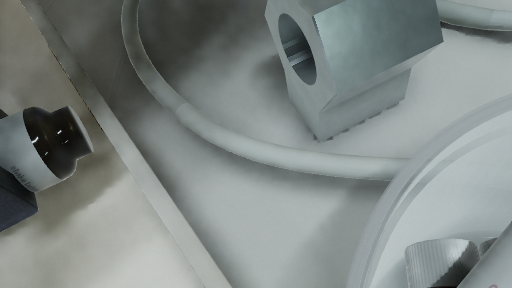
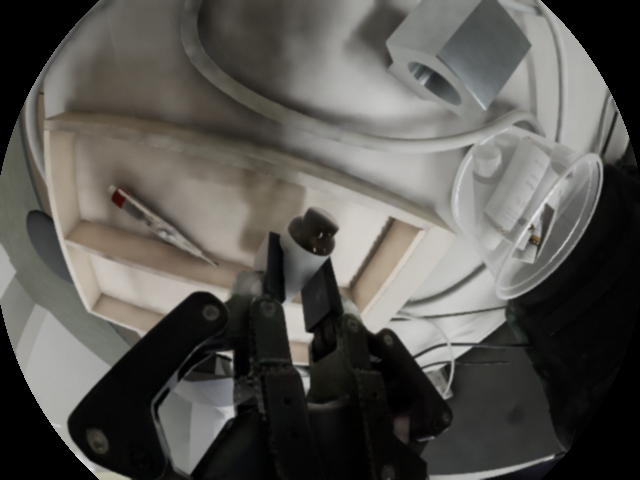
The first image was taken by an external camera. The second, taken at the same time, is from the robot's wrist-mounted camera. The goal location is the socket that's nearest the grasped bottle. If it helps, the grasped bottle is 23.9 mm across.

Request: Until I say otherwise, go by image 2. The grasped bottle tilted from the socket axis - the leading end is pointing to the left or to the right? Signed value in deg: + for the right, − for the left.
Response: -1
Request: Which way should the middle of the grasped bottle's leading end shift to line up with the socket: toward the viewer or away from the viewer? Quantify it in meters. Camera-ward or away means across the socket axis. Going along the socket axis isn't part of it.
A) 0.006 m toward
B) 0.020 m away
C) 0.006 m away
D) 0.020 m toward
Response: C
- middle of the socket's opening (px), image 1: (296, 50)
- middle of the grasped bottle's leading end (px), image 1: (80, 129)
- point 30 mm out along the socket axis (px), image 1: (216, 87)
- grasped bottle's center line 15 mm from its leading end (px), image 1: (32, 150)
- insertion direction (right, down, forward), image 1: [0.89, -0.44, 0.15]
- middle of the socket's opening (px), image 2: (434, 83)
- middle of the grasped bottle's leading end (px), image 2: (324, 218)
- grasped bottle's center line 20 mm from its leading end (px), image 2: (301, 249)
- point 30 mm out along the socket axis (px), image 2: (391, 138)
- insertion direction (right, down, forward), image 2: [0.53, -0.68, -0.51]
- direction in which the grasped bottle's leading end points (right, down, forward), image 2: [0.52, -0.70, -0.49]
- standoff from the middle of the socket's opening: 0.073 m
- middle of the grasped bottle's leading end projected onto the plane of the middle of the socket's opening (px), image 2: (433, 77)
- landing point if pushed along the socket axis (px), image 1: (289, 32)
